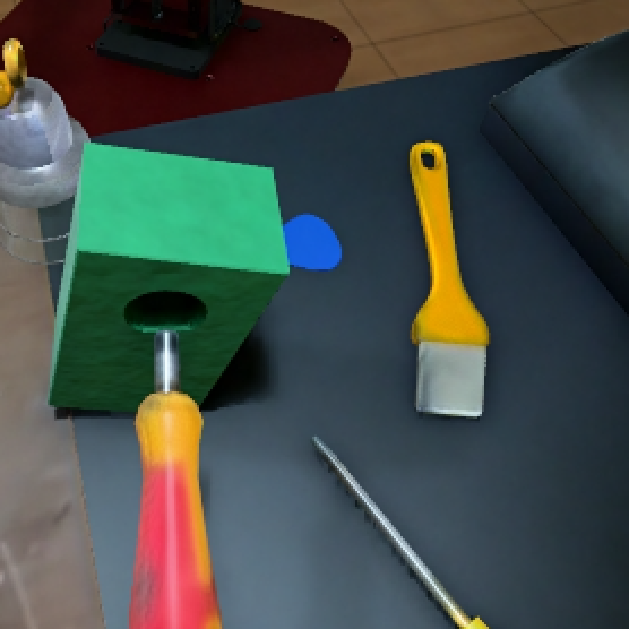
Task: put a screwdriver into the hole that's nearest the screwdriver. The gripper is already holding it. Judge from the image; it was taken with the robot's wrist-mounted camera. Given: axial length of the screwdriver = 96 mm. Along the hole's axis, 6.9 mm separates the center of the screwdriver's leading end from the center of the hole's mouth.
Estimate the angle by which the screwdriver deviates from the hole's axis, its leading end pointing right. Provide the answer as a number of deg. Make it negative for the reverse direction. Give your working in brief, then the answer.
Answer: Leading end at (166, 332)
50 mm back along its center line: (171, 545)
If it were straight, that would be at (171, 540)
The difference has a component of 0.0 px right
At about 4.58 px/mm, that's 0.0 / 4.58 = 0.0 mm
Its rear end leans asin(0.0 / 50) = 0° that way
Final answer: 0

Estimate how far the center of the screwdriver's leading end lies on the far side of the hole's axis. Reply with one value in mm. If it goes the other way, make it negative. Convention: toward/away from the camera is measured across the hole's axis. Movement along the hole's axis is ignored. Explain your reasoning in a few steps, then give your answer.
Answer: Leading end at (166, 332), hole at (165, 314)
Gap along the axis ≈ 6.9 mm
Pushed straight in, it lands at (165, 309)
Its miss has a component of 4.3 px to the near side
Scale that way ≈ 1.97 px/mm
Offset = 4.3 / 1.97 = 2.2 mm
Final answer: -2.2

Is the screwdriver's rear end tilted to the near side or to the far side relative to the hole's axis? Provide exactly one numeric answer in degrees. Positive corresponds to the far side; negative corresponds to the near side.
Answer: 13

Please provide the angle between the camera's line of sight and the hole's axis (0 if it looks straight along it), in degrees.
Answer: 59

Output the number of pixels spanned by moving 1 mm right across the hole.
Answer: 3.8

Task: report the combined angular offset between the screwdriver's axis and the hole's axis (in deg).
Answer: 13
